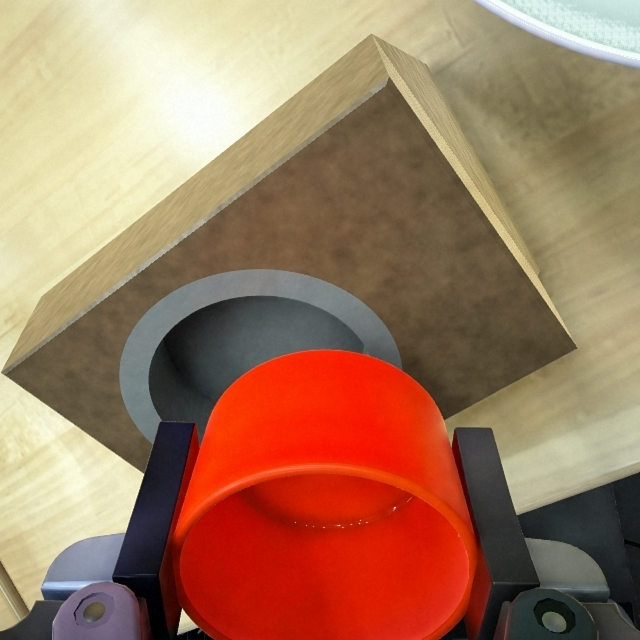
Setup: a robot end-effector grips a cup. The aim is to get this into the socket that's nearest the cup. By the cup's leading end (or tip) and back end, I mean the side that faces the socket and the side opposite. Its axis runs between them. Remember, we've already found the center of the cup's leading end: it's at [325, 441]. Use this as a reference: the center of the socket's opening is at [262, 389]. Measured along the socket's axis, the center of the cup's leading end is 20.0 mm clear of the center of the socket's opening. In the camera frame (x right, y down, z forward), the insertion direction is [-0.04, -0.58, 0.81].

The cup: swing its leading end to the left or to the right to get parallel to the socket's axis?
Left

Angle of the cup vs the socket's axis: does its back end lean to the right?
No

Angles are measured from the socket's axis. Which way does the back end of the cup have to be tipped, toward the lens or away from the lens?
Away from the lens

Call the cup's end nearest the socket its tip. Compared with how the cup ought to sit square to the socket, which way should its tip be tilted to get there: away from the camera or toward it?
Toward it

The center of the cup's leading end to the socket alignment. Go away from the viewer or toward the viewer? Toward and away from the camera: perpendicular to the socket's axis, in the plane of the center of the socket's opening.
Away

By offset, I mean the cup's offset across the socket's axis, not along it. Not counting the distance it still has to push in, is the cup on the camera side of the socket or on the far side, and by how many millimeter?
On the camera side, 2.6 mm.
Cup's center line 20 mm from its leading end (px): [324, 513]
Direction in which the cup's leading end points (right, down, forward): [0.02, -0.52, 0.85]
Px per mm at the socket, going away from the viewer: 3.1
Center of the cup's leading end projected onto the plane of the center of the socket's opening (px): [322, 380]
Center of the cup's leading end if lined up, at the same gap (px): [259, 451]
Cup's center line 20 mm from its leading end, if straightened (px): [330, 518]
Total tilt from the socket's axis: 6 degrees
